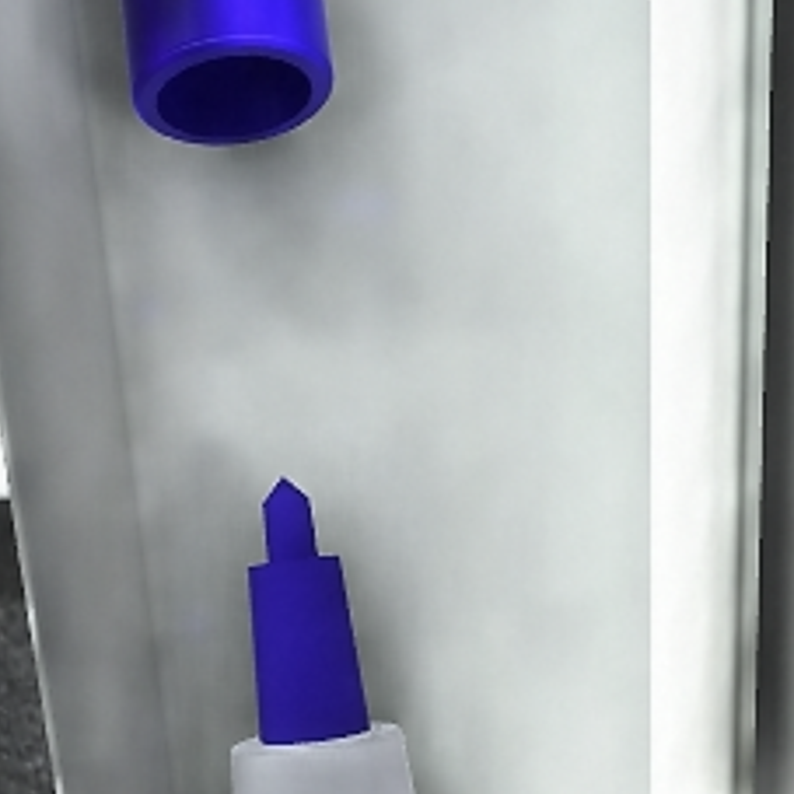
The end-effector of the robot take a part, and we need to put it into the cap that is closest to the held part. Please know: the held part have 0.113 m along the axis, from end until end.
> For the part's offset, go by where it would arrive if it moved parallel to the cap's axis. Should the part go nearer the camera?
Yes

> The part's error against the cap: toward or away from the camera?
Away

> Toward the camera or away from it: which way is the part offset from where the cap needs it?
Away
